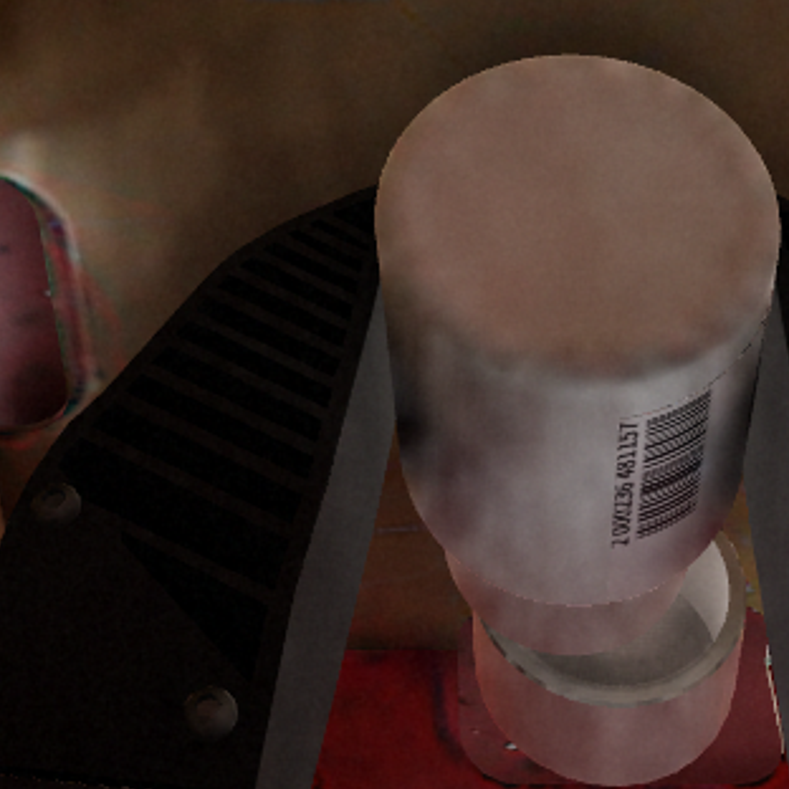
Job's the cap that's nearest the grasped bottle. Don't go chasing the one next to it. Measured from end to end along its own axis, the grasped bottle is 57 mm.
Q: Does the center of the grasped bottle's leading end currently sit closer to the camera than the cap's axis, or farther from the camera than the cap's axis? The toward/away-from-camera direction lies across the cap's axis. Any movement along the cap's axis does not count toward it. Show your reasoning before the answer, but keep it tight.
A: Leading end at (565, 530), cap at (607, 577)
Gap along the axis ≈ 10.8 mm
Pushed straight in, it lands at (563, 596)
Its miss has a component of 23.7 px closer to the camera
Scale that way ≈ 7.9 px/mm
Offset = 23.7 / 7.9 = 3.0 mm
Answer: closer

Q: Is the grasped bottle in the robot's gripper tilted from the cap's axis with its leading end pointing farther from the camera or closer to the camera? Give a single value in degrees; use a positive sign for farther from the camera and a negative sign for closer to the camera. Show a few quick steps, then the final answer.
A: If it were straight, the grasped bottle would be seen about 39° from end-on
It's seen about 27° from end-on
Its tail end leans 39 - 27 = 12° closer to the camera, so its leading end points farther from the camera
Answer: +12

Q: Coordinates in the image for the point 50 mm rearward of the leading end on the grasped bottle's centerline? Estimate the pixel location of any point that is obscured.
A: (574, 247)
